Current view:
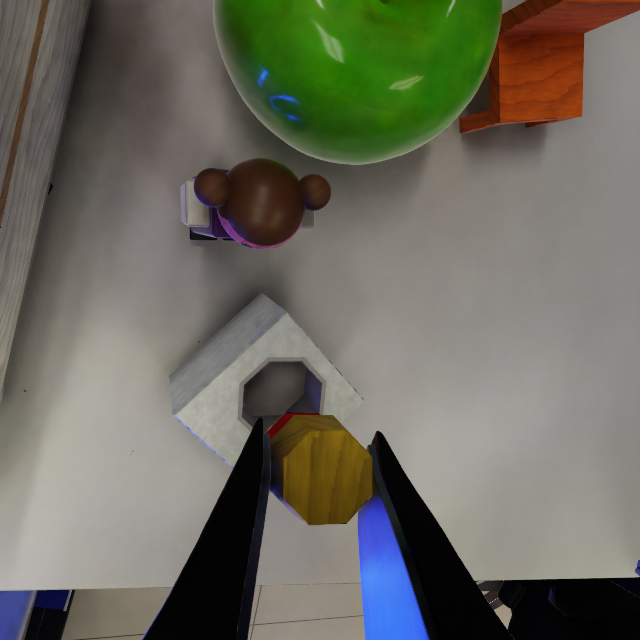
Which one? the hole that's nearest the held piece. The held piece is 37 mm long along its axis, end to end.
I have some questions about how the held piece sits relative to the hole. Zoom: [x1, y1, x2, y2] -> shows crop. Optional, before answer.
[140, 270, 510, 640]
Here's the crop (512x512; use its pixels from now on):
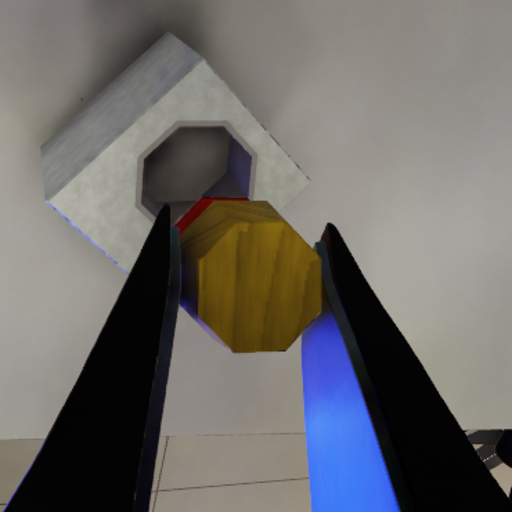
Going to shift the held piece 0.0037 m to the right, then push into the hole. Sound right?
Not yet. Swing the held piece's back end 6° to the right and 20° toward the bottom of the picture, pivoting on its leading end. Then make that move, and slide it straight in.
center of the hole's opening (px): [197, 179]
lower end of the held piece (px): [221, 251]
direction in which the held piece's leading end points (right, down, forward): [-0.20, 0.13, 0.97]
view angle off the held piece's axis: 12°
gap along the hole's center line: 0.0333 m
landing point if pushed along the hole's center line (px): [183, 188]
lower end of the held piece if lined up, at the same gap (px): [238, 240]
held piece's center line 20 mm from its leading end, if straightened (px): [253, 305]
